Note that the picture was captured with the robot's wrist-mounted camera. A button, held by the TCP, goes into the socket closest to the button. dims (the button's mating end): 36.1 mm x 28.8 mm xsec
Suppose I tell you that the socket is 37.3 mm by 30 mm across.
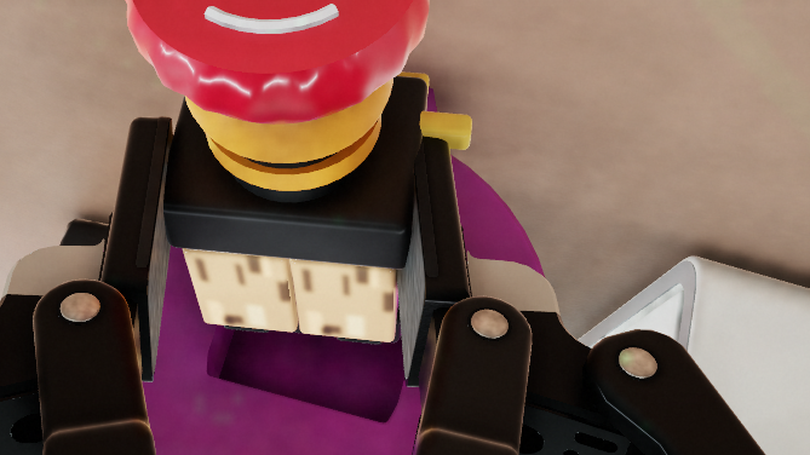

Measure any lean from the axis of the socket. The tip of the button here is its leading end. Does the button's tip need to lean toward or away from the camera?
It needs to lean away from the camera.

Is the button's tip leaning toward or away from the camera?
It's leaning toward the camera.

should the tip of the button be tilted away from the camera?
yes

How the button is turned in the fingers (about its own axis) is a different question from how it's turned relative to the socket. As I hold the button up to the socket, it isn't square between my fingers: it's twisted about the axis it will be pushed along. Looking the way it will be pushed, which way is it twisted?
Clockwise

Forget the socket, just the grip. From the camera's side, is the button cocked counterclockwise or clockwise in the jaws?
clockwise

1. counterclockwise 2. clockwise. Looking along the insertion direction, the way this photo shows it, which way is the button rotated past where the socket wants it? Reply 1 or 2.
1

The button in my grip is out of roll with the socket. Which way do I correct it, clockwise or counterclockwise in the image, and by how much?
Clockwise, by 8°.

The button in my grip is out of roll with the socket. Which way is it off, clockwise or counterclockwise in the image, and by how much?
Counterclockwise, by 8°.

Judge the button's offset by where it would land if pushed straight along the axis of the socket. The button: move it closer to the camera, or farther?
Closer

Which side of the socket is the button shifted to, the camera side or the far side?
The far side, 7 mm.
